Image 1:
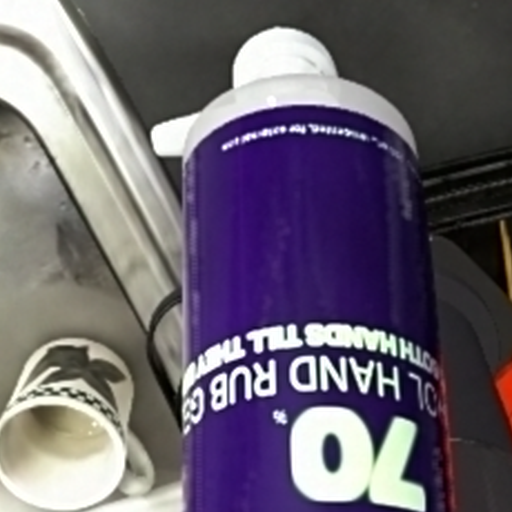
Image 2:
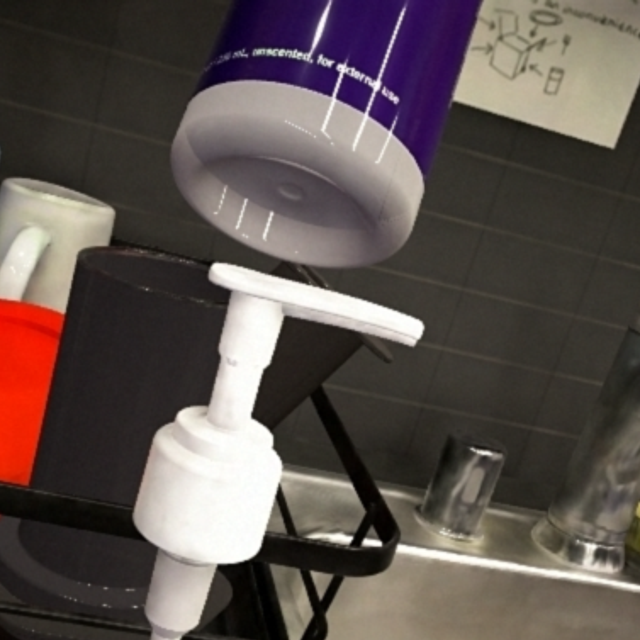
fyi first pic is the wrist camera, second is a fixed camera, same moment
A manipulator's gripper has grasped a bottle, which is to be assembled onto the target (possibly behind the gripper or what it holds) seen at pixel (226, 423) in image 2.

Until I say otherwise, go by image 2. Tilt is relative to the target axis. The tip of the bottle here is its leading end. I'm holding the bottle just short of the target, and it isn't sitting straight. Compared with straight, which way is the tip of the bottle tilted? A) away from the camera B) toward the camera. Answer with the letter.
B
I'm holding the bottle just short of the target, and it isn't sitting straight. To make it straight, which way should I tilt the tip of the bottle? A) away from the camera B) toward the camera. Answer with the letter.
A
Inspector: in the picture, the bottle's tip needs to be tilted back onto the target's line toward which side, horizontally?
Right
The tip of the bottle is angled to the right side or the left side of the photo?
It is angled to the left side.
